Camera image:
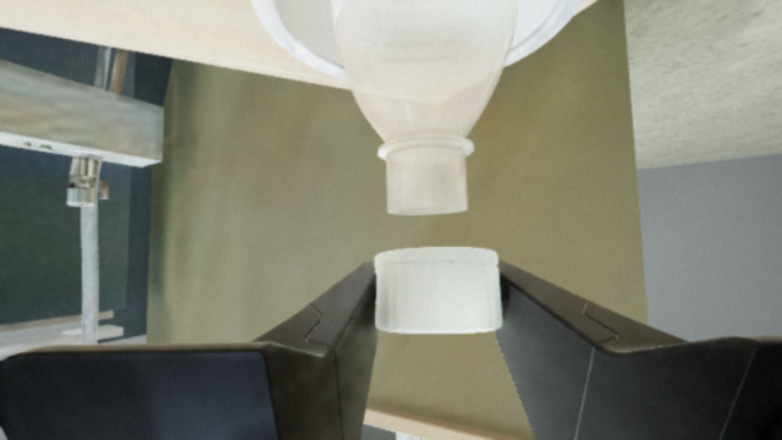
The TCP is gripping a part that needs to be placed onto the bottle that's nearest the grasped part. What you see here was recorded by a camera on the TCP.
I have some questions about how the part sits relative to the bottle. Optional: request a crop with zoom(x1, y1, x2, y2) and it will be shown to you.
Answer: zoom(330, 140, 530, 340)
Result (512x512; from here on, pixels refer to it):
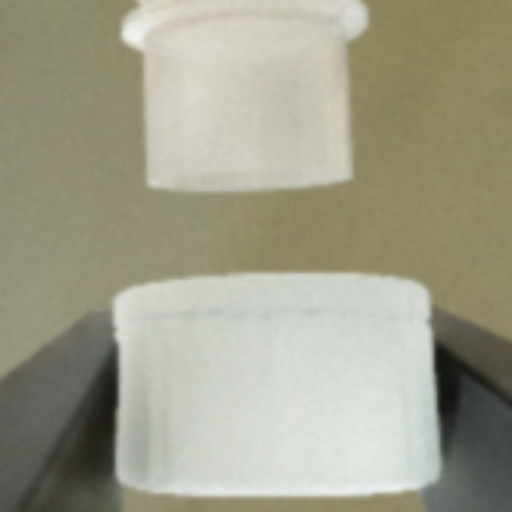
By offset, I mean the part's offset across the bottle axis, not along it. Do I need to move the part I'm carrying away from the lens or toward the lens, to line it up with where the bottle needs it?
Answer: I need to move it away from the lens.
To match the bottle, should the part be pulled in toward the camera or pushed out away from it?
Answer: Pushed out
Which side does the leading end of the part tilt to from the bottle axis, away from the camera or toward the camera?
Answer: Away
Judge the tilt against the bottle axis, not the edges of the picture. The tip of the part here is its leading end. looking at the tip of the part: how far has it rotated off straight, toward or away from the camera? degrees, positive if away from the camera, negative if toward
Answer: +8°
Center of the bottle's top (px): (248, 181)
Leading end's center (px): (268, 294)
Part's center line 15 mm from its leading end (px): (274, 441)
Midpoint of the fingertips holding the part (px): (243, 350)
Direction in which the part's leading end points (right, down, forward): [-0.01, -0.98, 0.21]
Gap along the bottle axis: 13 mm
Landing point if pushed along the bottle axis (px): (264, 167)
